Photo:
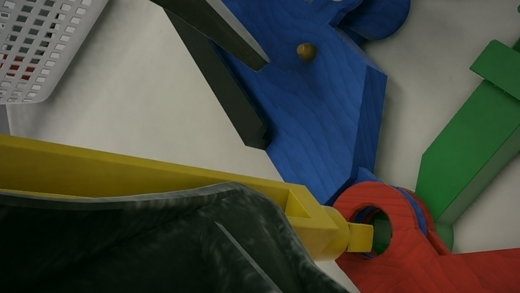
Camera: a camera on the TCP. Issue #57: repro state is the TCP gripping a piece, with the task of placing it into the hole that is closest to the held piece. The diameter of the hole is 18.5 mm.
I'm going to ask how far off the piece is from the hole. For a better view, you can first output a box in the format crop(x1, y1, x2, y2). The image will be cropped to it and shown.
crop(290, 133, 450, 293)
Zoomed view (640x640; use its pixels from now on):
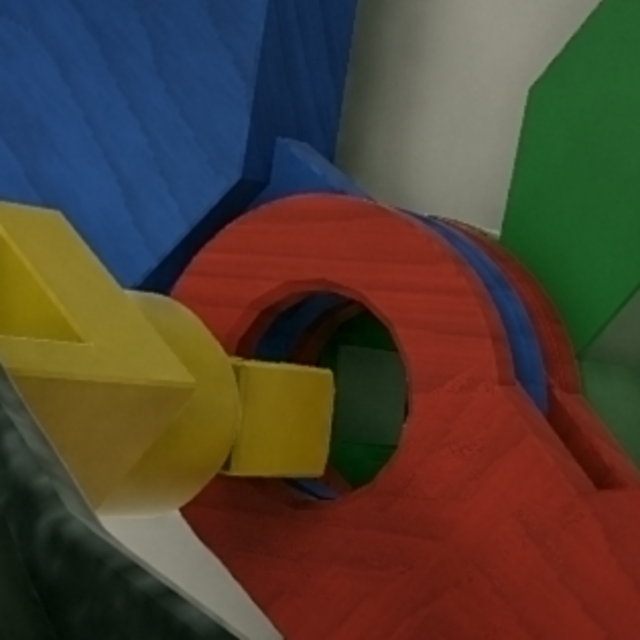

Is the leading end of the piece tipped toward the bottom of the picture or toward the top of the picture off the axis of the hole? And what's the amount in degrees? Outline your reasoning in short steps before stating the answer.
Leading end at [272, 412]
30 mm back along its center line: [55, 398]
If it were straight, that would be at [56, 394]
The difference has a component of 4.2 px toward the bottom of the picture
At about 13.15 px/mm, that's 4.2 / 13.15 = 0.3 mm
Its rear end leans asin(0.3 / 30) = 1° that way, so its leading end points toward the top of the picture
=> Up, 1 deg

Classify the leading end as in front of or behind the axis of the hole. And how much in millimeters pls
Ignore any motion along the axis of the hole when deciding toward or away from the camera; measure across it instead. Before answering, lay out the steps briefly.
Leading end at [272, 412], hole at [309, 393]
Gap along the axis ≈ 3.1 mm
Pushed straight in, it lands at [291, 414]
Its miss has a component of 17.2 px away from the viewer
Scale that way ≈ 9.78 px/mm
Offset = 17.2 / 9.78 = 1.8 mm
=> Behind, 1.8 mm

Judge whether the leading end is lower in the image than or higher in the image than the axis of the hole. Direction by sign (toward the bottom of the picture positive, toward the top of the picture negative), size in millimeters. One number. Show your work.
Leading end at [272, 412], hole at [309, 393]
Gap along the axis ≈ 3.1 mm
Pushed straight in, it lands at [291, 414]
Its miss has a component of 22.3 px toward the bottom of the picture
Scale that way ≈ 11.41 px/mm
Offset = 22.3 / 11.41 = 2.0 mm
=> 2.0

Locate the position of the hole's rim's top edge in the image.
[315, 284]

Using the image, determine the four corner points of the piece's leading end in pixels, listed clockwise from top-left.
[212, 360], [343, 379], [334, 468], [204, 443]

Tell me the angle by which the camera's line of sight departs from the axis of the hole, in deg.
32 deg

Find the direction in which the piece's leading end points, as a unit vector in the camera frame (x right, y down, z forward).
[0.70, 0.16, 0.70]
